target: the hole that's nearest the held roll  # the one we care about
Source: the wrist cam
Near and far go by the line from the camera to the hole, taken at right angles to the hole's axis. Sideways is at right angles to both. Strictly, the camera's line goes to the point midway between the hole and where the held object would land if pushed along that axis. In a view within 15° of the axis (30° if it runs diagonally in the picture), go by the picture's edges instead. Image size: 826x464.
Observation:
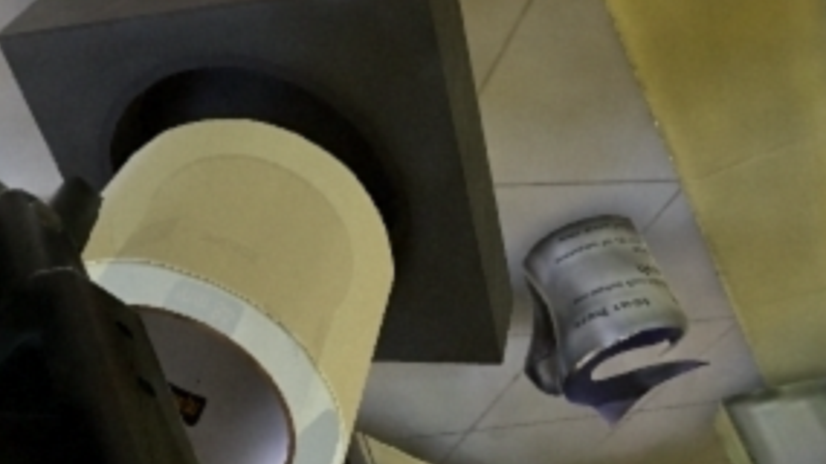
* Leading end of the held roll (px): (246, 251)
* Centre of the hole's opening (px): (248, 199)
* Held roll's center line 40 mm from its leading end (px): (178, 384)
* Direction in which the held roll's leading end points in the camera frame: [0.25, -0.51, 0.82]
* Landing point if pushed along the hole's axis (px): (258, 228)

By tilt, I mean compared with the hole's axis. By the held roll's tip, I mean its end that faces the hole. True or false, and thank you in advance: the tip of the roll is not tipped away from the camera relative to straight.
False

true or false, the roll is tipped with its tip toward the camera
false

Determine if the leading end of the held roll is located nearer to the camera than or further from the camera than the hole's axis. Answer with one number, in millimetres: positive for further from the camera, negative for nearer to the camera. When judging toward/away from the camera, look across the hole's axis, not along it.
+5.7
